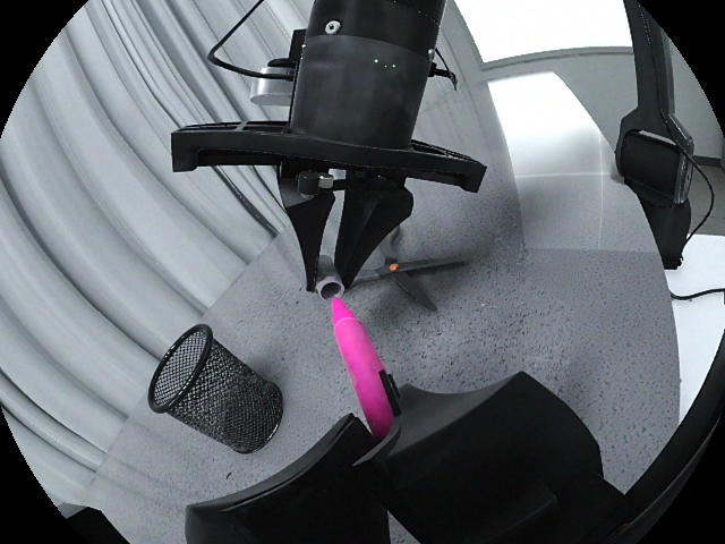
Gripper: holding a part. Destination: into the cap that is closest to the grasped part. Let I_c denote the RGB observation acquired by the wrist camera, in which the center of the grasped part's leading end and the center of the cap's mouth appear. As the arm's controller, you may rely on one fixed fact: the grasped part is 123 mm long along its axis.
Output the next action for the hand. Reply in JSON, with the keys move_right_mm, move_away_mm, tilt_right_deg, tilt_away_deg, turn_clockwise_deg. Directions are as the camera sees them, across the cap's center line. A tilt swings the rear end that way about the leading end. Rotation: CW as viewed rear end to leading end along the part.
{"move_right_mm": -0.6, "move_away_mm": -2.2, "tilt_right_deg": 0, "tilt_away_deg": -2, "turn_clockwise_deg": 0}

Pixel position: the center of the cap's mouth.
[331, 291]

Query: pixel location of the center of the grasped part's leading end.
[335, 298]

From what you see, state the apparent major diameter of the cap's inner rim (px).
22 px

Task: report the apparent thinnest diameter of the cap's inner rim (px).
18 px

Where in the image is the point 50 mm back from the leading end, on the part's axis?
[363, 366]

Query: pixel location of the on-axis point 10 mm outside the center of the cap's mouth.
[335, 301]

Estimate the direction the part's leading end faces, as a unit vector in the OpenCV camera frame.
[-0.32, -0.52, 0.79]

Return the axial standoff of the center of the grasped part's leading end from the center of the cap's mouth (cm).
0.4 cm

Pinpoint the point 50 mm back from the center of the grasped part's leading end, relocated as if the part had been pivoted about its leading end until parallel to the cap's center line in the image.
[362, 364]

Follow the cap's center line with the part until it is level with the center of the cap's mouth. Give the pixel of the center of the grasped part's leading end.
[333, 294]
